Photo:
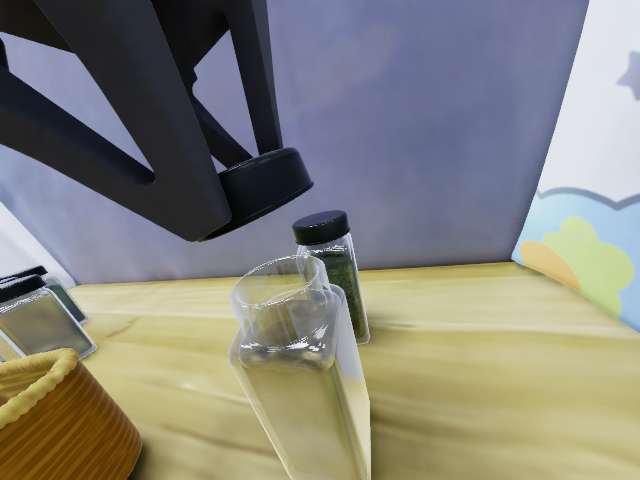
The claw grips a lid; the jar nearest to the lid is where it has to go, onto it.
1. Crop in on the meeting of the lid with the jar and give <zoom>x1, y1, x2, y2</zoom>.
<zoom>120, 110, 370, 360</zoom>
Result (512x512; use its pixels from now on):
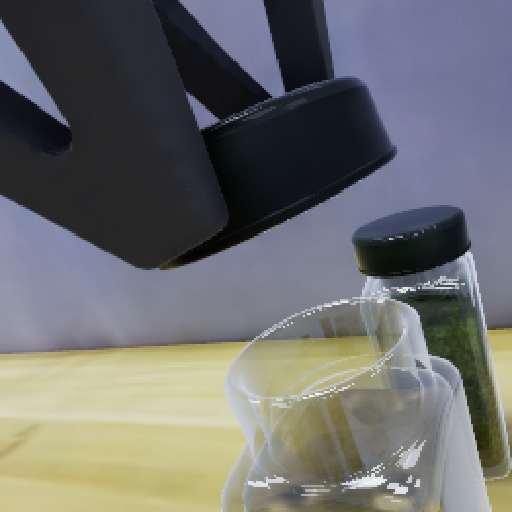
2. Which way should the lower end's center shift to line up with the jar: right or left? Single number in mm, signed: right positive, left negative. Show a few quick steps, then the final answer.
Lower end at [285, 205], jar at [323, 339]
Gap along the axis ≈ 26.0 mm
Pushed straight on, it lands at [329, 333]
Its miss has a component of 7.7 px right
Scale that way ≈ 5.34 px/mm
Offset = 7.7 / 5.34 = 1.4 mm
Answer: -1.4
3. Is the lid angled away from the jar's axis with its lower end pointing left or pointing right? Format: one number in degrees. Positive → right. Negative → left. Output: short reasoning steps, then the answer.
Lower end at [285, 205]
10 mm back along its center line: [254, 150]
If it were straight, that would be at [265, 146]
The difference has a component of 11.6 px left
At about 6.25 px/mm, that's 11.6 / 6.25 = 1.9 mm
Its back end leans asin(1.9 / 10) = 11° that way, so its lower end points right
Answer: +11
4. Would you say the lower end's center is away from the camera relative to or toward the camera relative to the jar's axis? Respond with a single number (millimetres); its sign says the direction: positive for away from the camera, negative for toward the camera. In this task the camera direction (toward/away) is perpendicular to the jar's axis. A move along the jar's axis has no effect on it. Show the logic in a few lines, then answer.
Lower end at [285, 205], jar at [323, 339]
Gap along the axis ≈ 26.0 mm
Pushed straight on, it lands at [329, 333]
Its miss has a component of 2.7 px away from the camera
Scale that way ≈ 2.18 px/mm
Offset = 2.7 / 2.18 = 1.2 mm
Answer: +1.2
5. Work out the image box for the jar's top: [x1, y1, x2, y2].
[222, 295, 417, 406]
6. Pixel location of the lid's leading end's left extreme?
[164, 265]
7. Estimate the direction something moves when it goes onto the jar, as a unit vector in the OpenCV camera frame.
[0.23, 0.92, 0.32]
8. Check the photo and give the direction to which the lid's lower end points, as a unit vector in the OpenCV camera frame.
[0.40, 0.85, 0.35]
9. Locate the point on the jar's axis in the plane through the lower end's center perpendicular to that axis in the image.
[277, 208]
